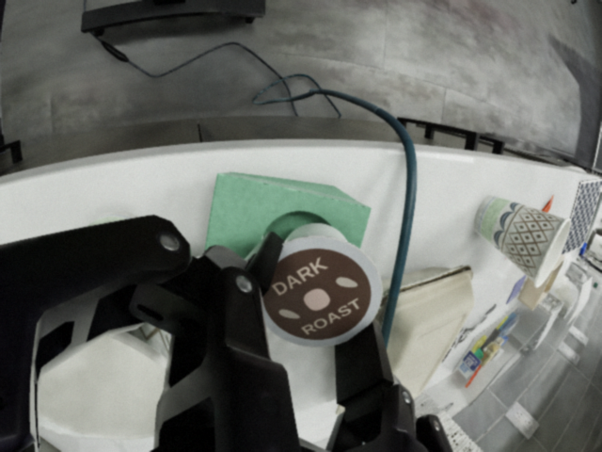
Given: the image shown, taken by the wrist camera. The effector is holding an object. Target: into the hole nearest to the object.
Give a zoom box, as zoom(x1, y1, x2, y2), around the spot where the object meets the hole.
zoom(250, 180, 460, 390)
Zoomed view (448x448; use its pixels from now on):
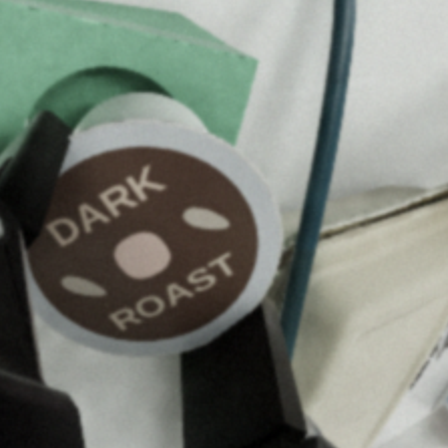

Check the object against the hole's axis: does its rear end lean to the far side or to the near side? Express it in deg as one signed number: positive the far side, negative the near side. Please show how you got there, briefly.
If it were straight, the object would be seen about 19° from end-on
It's seen about 23° from end-on
Its rear end leans 23 - 19 = 4° to the far side, so its leading end points to the near side
Final answer: 4

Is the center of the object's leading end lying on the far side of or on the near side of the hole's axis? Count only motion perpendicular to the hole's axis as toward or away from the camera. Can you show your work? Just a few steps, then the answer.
Leading end at (140, 161), hole at (106, 149)
Gap along the axis ≈ 2.3 mm
Pushed straight in, it lands at (140, 159)
Its miss has a component of 16.8 px to the far side
Scale that way ≈ 3.74 px/mm
Offset = 16.8 / 3.74 = 4.5 mm
Final answer: Far side

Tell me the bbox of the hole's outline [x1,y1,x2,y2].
[22, 66, 189, 225]

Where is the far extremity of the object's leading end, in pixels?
(154, 225)

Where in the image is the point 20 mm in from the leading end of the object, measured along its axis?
(141, 196)

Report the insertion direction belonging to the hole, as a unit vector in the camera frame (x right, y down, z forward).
[-0.04, -0.21, 0.98]

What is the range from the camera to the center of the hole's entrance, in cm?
14.7 cm
